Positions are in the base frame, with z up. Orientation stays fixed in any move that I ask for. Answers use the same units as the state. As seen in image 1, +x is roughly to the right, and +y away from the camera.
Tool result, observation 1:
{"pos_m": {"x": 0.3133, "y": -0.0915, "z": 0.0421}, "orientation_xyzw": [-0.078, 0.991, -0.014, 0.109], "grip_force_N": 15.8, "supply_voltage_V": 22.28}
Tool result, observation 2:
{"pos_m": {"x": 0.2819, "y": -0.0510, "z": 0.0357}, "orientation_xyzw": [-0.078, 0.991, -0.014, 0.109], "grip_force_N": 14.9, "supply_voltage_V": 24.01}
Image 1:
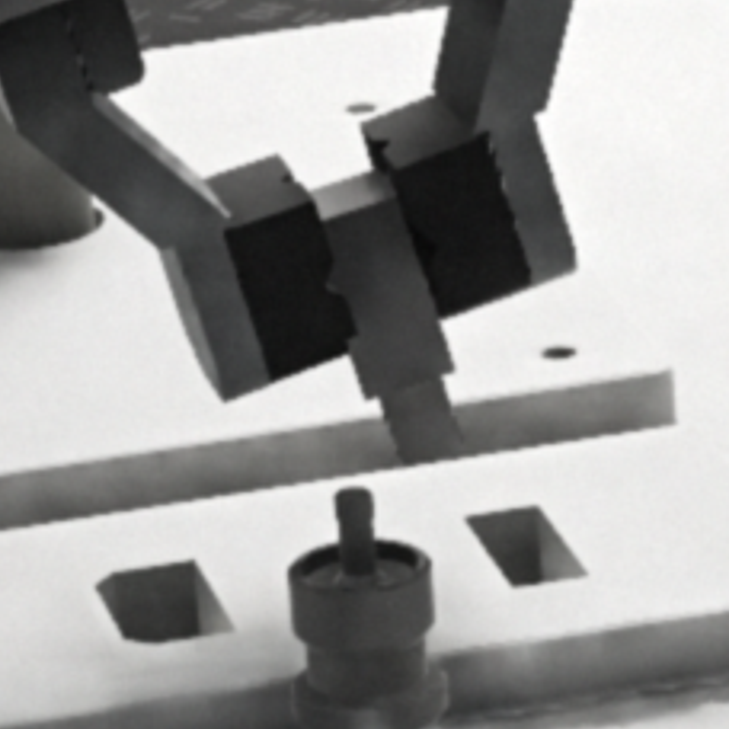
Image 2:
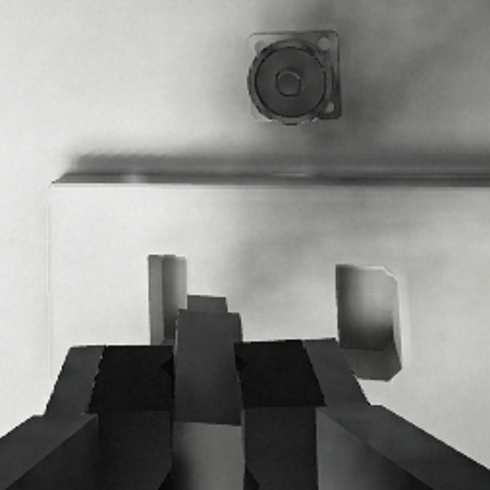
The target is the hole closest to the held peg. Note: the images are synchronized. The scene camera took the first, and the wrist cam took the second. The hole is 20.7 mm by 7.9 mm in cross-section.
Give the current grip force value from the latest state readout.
14.9 N
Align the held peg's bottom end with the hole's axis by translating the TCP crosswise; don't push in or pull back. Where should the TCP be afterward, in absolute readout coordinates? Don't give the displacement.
{"x": 0.2913, "y": -0.0496, "z": 0.0357}
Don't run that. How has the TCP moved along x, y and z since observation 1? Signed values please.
{"x": -0.0314, "y": 0.0405, "z": -0.0064}
